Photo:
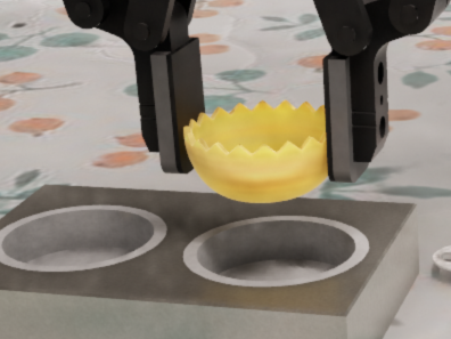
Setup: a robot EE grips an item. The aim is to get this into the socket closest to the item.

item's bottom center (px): [267, 190]
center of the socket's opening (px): [275, 249]
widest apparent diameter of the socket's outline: 159 px
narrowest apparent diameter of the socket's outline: 60 px
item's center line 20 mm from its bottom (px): [263, 126]
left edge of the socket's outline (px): [196, 254]
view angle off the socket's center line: 68 degrees
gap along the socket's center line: 15 mm
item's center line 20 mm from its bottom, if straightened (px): [263, 126]
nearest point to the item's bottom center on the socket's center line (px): [272, 201]
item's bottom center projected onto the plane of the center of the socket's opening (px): [270, 237]

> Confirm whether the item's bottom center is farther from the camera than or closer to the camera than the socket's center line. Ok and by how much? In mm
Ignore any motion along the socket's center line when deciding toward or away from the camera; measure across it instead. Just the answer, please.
farther, 10 mm

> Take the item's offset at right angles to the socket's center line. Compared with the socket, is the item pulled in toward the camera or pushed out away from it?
Pushed out

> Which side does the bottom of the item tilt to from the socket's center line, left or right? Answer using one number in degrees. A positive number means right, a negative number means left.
0
